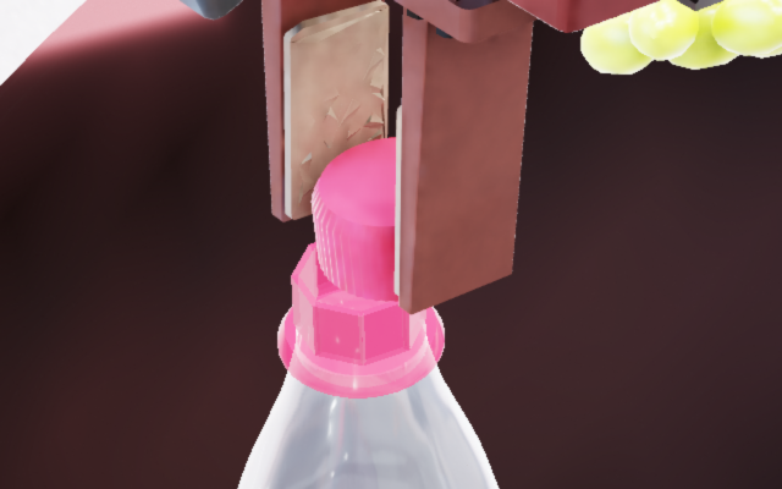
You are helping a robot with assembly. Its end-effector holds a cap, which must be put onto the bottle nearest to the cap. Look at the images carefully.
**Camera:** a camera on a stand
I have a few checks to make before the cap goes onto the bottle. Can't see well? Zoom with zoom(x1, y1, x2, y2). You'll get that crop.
zoom(220, 40, 560, 380)
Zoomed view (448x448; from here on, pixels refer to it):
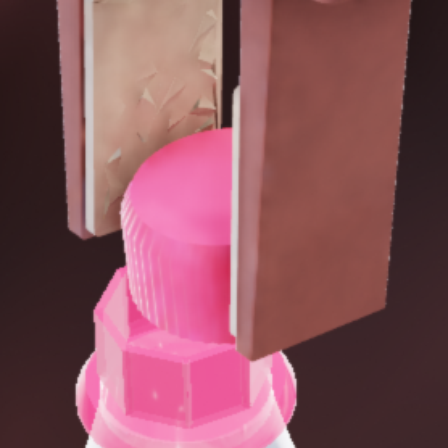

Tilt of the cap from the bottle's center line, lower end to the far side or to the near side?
near side

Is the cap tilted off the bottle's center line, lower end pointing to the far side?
no

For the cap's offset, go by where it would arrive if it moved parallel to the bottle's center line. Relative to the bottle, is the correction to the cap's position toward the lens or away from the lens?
Away from the lens

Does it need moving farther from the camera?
Yes.

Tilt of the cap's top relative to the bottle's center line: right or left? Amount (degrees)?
left, 3°
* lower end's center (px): [237, 276]
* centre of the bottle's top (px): [182, 305]
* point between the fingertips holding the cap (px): [225, 261]
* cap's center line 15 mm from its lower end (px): [228, 191]
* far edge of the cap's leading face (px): [234, 211]
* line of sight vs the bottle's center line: 49°
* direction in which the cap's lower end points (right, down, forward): [0.09, 0.79, 0.61]
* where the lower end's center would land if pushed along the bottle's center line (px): [238, 310]
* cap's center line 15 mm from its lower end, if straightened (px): [234, 193]
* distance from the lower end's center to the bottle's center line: 8.1 mm
